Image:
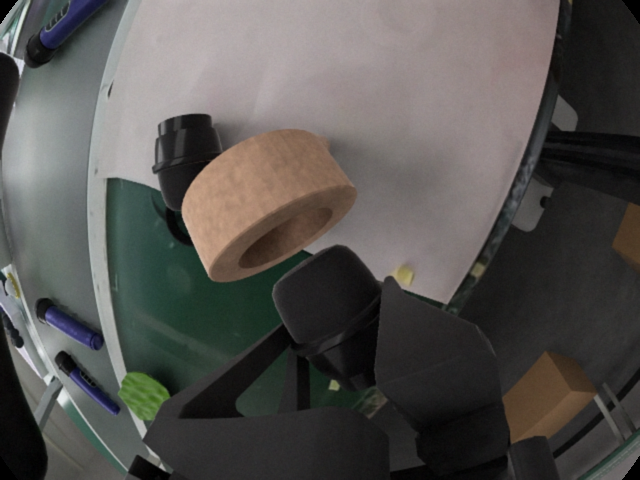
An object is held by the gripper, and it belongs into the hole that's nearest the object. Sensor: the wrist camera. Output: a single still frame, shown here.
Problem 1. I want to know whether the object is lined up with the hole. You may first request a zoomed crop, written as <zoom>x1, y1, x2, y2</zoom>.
<zoom>150, 120, 430, 400</zoom>
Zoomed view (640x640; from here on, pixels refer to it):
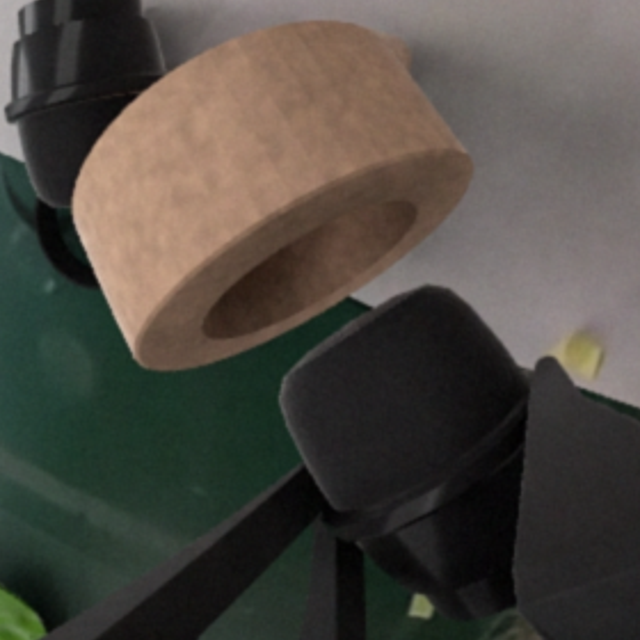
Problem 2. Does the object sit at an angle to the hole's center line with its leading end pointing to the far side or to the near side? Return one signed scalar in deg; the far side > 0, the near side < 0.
-9
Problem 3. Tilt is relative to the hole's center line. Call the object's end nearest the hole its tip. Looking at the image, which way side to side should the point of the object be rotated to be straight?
Right
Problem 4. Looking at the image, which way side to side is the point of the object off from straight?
Left
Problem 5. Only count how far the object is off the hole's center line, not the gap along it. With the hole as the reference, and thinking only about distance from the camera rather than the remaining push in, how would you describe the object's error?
Closer to the camera than the target
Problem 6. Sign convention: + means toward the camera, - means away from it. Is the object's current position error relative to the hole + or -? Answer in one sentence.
The error is +.
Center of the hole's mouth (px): (312, 274)
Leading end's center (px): (349, 322)
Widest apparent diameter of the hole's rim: 249 px
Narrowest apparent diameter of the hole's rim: 65 px
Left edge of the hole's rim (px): (208, 338)
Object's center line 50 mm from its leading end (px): (487, 526)
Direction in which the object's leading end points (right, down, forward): [-0.55, -0.83, 0.04]
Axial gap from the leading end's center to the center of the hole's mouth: 13 mm
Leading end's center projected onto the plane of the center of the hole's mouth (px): (315, 265)
